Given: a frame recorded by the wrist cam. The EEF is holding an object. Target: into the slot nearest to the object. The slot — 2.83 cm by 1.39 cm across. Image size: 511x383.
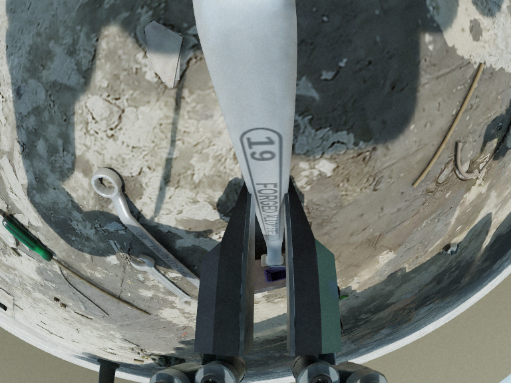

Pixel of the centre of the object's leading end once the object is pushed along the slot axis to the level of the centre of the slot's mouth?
(278, 265)
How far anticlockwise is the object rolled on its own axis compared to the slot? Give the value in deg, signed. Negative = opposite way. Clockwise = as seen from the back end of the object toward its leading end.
-13
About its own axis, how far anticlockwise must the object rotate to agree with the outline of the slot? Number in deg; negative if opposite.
13
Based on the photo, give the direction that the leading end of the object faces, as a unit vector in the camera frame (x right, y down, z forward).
[0.09, 0.38, 0.92]
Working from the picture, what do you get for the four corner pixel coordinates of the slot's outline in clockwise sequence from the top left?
(265, 270), (290, 263), (293, 275), (267, 282)
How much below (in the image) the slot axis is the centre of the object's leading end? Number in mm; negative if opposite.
-9
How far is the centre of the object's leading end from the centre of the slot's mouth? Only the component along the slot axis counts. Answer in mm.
Can't tell exactly from nearly end-on: probably 17 to 43 mm. A look from the side would help.
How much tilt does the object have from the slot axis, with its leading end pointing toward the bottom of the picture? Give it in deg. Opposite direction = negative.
-6
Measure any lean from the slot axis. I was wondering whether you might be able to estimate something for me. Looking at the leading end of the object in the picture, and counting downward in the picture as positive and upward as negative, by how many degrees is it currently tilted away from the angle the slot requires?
-6°
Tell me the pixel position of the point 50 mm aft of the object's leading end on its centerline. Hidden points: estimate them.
(274, 256)
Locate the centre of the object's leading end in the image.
(274, 261)
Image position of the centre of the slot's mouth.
(279, 272)
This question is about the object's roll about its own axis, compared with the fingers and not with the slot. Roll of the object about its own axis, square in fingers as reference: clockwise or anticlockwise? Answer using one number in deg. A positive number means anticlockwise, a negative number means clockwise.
-1
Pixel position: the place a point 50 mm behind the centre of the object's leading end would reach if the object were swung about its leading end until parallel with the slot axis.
(264, 251)
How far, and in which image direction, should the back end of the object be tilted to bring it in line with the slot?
9° to the left
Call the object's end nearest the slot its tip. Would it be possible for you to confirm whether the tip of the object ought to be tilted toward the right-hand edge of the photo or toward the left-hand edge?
It ought to be tilted toward the right-hand edge.
